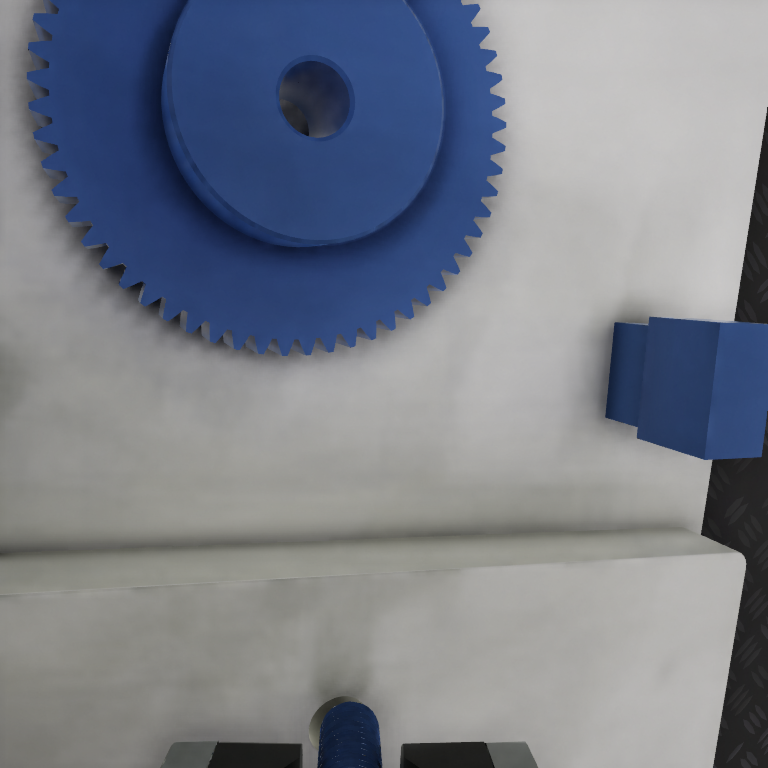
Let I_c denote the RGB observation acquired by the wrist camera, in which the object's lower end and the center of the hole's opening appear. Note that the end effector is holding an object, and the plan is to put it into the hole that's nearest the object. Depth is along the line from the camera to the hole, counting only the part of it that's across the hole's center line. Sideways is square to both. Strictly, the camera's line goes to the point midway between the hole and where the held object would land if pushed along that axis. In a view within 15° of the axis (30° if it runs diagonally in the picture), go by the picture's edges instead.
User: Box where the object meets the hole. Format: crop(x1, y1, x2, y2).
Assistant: crop(300, 598, 470, 768)
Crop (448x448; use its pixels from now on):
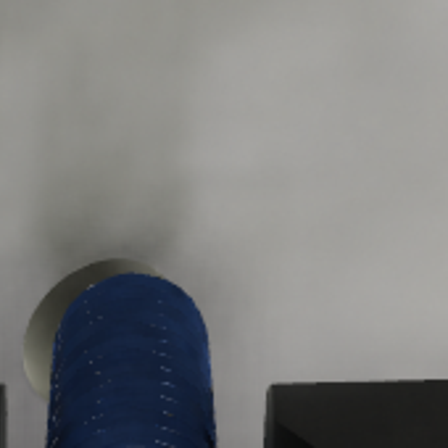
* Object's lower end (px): (131, 343)
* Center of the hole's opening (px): (103, 337)
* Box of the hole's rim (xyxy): [25, 261, 178, 410]
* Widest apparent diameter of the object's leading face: 157 px
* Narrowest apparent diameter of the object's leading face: 149 px
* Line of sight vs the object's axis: 28°
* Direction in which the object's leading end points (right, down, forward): [-0.05, -0.03, 1.00]
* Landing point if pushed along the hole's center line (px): (105, 293)
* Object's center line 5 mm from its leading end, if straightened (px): (161, 403)
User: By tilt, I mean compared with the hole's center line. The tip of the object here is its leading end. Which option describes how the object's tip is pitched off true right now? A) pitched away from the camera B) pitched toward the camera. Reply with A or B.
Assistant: A
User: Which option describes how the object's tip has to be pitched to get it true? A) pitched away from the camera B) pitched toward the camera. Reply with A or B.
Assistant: B
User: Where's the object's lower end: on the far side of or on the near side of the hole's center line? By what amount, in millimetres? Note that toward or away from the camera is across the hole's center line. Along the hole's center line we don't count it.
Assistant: 2 mm to the near side
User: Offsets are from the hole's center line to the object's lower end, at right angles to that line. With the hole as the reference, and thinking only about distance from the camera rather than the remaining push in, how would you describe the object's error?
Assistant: Closer to the camera than the target
